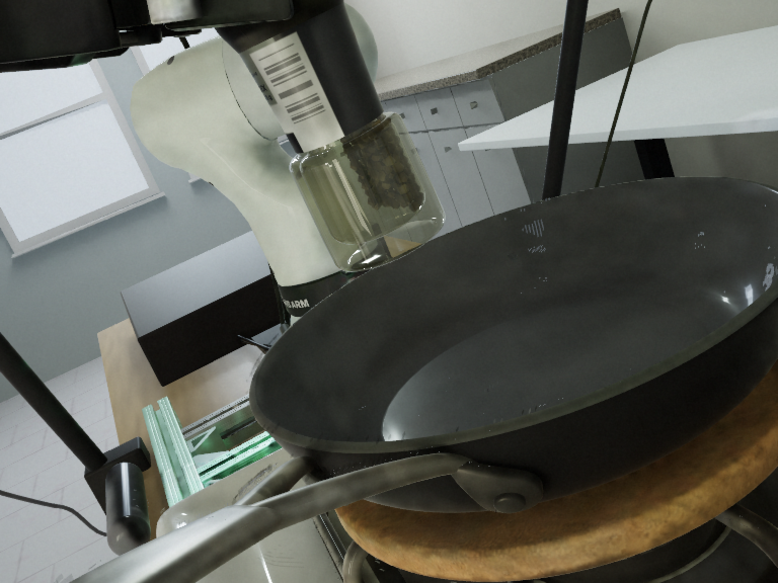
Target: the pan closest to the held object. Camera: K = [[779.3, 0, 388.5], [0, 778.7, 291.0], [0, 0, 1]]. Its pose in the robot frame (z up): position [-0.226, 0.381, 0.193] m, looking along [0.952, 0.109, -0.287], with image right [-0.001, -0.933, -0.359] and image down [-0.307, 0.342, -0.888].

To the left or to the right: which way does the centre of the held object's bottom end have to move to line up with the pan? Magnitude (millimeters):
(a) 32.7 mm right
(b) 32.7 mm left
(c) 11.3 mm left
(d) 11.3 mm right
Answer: a

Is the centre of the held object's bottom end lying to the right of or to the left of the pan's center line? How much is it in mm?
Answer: 32.7 mm left

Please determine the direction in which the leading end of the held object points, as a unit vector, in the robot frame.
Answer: [0.07, -0.06, -1.00]

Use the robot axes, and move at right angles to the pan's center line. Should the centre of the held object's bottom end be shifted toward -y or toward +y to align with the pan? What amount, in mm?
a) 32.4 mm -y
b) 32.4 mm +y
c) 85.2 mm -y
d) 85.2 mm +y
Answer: a

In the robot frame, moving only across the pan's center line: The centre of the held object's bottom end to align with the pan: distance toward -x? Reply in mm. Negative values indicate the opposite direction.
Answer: -10.6

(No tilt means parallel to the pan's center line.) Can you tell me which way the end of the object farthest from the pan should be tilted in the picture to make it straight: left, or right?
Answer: Right

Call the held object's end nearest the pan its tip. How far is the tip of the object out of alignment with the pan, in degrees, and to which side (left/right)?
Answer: 3.4 degrees, right

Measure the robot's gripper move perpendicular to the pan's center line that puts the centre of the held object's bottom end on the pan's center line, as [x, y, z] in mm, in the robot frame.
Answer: [10.6, -32.4, 0.0]

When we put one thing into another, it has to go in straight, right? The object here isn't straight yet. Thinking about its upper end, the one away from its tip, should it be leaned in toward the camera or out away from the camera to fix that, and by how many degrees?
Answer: Out away from the camera, 3.9 degrees.

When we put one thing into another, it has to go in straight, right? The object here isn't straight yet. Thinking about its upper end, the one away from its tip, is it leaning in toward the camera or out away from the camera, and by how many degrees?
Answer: In toward the camera, 3.9 degrees.

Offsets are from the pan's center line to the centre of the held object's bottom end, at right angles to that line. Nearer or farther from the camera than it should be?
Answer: nearer

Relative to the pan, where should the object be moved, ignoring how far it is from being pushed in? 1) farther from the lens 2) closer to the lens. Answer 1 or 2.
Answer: 1

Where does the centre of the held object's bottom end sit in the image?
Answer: (392, 244)

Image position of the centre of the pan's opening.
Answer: (504, 285)

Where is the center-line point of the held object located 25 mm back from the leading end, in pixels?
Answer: (362, 181)

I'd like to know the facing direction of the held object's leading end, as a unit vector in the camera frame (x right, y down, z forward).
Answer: [0.41, 0.84, 0.35]

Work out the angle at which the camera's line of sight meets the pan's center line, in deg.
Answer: 70.8

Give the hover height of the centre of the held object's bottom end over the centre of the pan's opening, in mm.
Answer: 32.5

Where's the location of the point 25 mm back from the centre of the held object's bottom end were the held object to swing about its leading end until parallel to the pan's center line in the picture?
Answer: (366, 178)

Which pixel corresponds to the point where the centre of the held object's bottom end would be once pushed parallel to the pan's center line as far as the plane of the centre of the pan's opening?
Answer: (424, 324)
